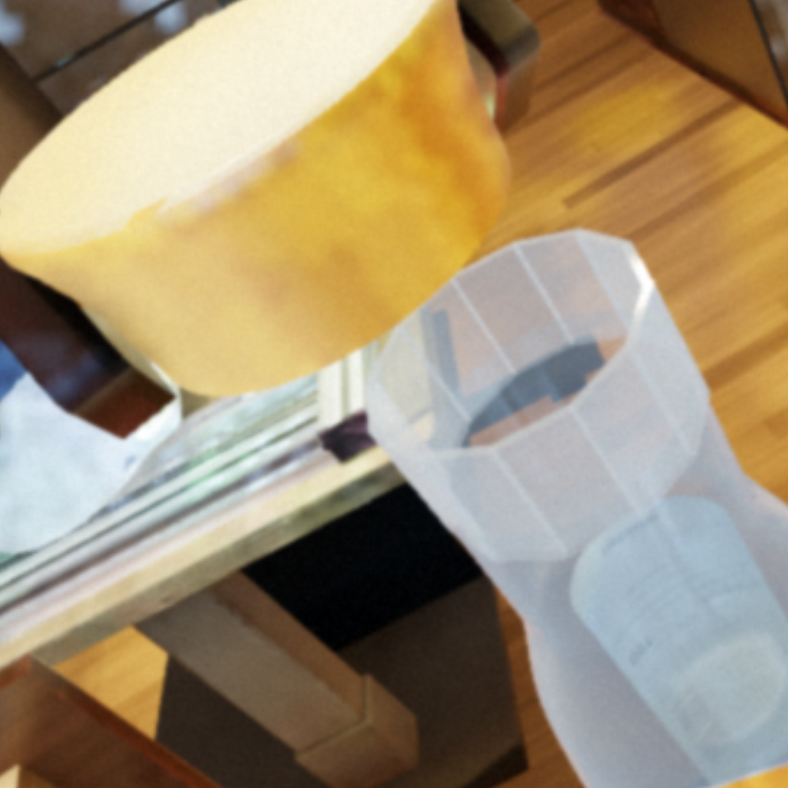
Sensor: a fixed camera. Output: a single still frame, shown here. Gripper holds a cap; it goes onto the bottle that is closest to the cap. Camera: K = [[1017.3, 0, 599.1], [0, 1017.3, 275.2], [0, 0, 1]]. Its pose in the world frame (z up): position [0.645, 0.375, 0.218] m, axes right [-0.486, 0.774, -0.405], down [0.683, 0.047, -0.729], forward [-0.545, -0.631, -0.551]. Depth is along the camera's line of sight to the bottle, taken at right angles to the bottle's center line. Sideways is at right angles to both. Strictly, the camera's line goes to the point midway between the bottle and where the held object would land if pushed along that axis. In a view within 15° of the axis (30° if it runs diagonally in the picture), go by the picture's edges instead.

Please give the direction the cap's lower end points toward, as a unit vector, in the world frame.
[0.00, 0.00, -1.00]
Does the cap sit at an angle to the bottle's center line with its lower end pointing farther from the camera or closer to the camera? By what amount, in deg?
0°
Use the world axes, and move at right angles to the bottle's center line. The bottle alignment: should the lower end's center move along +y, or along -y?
+y
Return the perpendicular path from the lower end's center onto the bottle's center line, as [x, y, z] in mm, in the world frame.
[-8.8, 5.9, 0.0]
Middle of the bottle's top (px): (503, 333)
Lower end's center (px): (337, 249)
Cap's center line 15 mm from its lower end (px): (259, 145)
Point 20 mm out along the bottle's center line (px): (424, 214)
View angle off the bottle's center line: 57°
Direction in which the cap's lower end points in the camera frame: [0.41, 0.73, 0.55]
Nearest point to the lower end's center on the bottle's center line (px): (416, 200)
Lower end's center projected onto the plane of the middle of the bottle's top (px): (432, 379)
